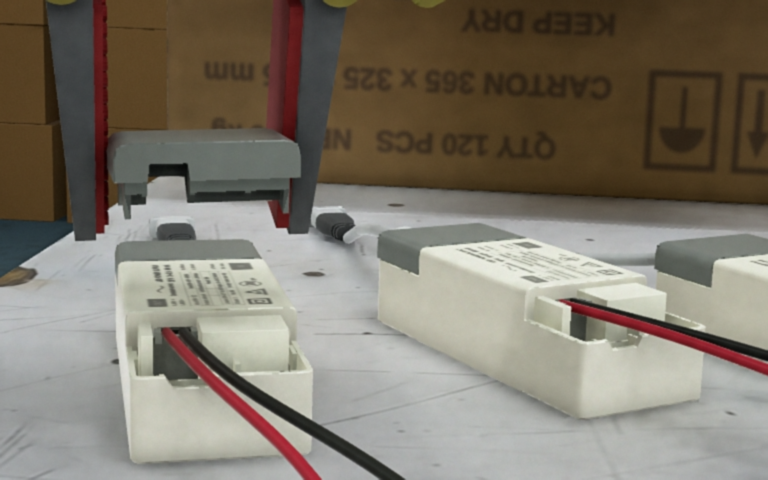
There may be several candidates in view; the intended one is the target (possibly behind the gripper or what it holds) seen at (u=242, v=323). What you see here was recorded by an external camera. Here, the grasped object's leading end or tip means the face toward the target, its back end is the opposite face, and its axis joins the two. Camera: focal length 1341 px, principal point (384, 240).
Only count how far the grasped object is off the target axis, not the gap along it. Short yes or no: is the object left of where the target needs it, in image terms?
Yes
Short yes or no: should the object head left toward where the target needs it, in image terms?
No
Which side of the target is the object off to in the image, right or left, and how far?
Left, 9.4 mm
